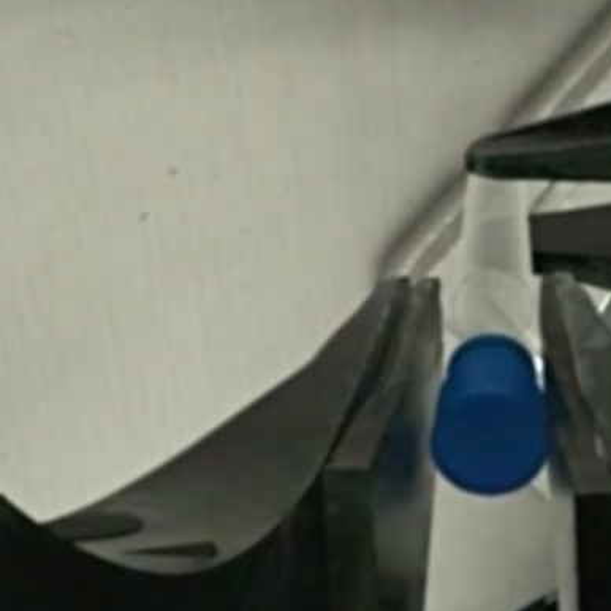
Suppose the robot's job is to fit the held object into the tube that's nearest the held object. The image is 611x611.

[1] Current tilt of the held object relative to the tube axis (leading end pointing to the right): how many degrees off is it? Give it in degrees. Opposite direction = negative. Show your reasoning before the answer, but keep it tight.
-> Leading end at [492, 368]
10 mm back along its center line: [490, 412]
If it were straight, that would be at [491, 408]
The difference has a component of 0.6 px to the left
At about 8.86 px/mm, that's 0.6 / 8.86 = 0.1 mm
Its rear end leans asin(0.1 / 10) = 1° that way, so its leading end points to the right
=> +1
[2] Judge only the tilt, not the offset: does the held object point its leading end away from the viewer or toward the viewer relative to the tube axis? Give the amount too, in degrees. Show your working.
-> If it were straight, the held object would be seen about 26° from end-on
It's seen about 29° from end-on
Its rear end leans 29 - 26 = 3° away from the viewer, so its leading end points toward the viewer
=> Toward, 3°
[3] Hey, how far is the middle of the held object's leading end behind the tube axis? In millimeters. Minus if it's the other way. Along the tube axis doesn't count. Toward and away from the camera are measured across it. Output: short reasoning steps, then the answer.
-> Leading end at [492, 368], tube at [493, 307]
Gap along the axis ≈ 29.3 mm
Pushed straight in, it lands at [494, 278]
Its miss has a component of 29.0 px toward the viewer
Scale that way ≈ 6.34 px/mm
Offset = 29.0 / 6.34 = 4.6 mm
=> -4.6
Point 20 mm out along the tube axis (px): [492, 368]
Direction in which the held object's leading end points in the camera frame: [0.01, -0.30, 0.95]
